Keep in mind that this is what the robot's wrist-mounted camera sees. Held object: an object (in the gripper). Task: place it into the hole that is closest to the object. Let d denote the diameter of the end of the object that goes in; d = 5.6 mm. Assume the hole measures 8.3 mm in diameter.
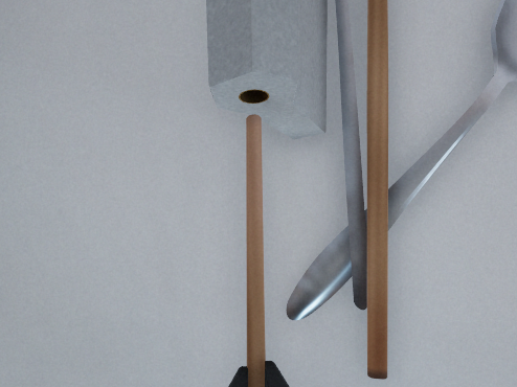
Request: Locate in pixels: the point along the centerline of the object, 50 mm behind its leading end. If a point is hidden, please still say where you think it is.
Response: (255,278)

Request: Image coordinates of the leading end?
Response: (253,115)

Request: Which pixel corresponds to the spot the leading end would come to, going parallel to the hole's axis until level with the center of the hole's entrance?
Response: (253,97)

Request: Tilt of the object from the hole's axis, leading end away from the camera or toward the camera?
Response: toward

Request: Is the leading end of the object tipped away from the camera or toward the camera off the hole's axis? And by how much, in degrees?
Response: toward, 6°

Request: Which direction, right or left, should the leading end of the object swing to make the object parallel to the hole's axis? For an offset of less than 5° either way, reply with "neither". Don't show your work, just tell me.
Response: neither

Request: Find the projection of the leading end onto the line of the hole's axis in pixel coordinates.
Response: (254,115)

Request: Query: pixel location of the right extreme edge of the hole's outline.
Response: (268,96)

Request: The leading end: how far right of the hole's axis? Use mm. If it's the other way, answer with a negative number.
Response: 0

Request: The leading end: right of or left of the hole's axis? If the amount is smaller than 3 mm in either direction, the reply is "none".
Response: none

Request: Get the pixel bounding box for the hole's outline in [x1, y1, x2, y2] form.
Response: [240, 90, 267, 102]

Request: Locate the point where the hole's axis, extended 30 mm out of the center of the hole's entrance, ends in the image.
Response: (255,200)
